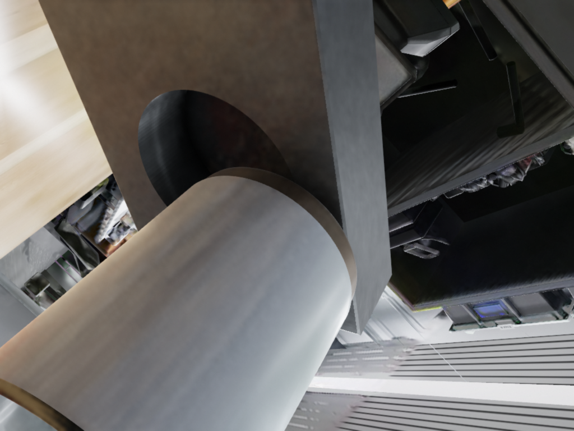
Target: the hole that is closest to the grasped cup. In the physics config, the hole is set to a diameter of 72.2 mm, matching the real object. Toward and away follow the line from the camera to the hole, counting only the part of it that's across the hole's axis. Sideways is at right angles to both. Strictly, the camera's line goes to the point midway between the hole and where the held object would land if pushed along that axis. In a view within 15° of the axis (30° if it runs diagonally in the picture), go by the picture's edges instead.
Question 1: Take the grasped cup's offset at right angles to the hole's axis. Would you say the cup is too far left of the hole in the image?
No
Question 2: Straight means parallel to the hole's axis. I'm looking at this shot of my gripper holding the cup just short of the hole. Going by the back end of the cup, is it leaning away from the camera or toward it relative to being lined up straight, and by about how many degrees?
Toward the camera, 2°
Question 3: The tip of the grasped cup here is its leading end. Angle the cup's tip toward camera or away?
toward
